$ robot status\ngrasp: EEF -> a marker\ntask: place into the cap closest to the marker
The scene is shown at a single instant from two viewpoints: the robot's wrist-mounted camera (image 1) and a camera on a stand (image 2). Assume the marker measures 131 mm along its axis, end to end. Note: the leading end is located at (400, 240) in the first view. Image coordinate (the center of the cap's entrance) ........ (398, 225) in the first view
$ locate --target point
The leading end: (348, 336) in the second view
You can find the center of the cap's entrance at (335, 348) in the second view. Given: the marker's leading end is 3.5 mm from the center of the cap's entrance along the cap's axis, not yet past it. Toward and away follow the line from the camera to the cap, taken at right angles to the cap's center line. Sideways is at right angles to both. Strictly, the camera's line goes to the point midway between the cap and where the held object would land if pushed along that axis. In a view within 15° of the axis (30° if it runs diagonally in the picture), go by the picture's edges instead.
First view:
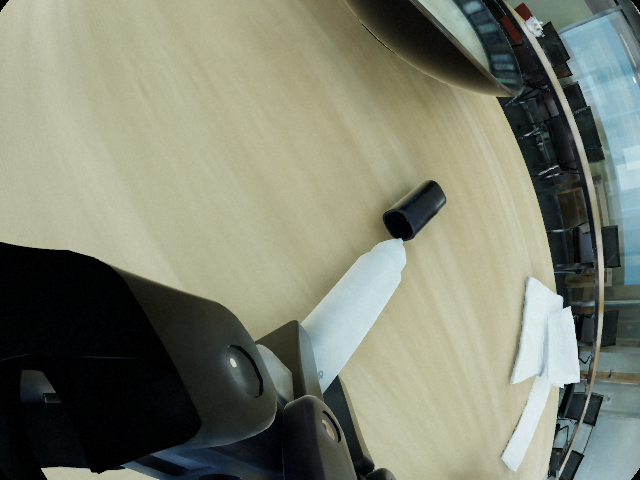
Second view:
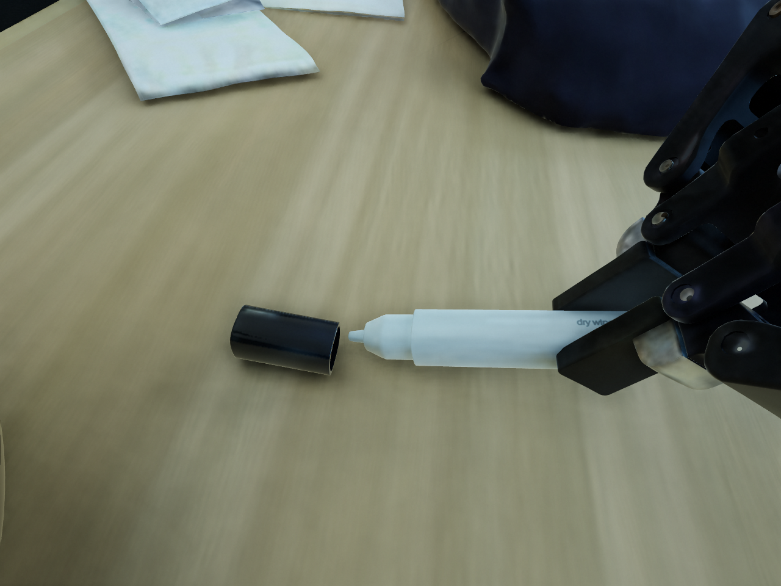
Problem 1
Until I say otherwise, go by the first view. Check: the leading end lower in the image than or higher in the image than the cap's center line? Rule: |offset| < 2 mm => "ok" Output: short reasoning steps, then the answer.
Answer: Leading end at (400, 240), cap at (398, 225)
Gap along the axis ≈ 3.5 mm
Pushed straight in, it lands at (404, 236)
Its miss has a component of 11.9 px down in the image
Scale that way ≈ 2.04 px/mm
Offset = 11.9 / 2.04 = 5.8 mm
Answer: Lower

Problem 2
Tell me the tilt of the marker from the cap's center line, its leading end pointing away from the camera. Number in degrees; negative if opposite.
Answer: 14
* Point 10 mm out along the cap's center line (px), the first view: (386, 236)
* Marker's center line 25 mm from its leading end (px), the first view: (379, 269)
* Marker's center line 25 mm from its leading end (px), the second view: (415, 337)
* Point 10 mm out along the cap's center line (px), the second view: (362, 353)
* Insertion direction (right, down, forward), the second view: [-0.98, -0.18, 0.03]
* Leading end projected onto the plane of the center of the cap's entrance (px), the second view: (338, 334)
